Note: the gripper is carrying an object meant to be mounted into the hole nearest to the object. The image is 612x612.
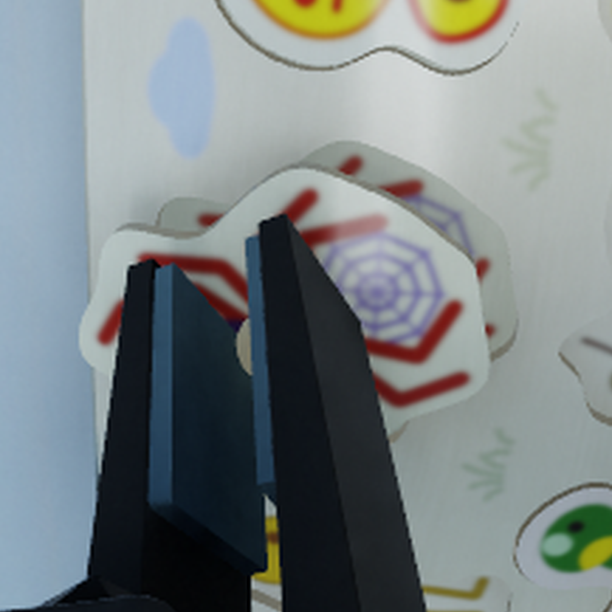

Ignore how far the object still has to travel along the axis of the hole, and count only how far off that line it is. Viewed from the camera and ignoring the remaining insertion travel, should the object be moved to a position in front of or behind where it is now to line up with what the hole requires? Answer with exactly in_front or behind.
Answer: in_front
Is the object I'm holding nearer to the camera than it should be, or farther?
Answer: It's farther than it should be.
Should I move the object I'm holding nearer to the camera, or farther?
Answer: I should move it nearer.
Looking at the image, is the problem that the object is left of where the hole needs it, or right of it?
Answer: It's left of it.
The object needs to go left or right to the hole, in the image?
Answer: Right
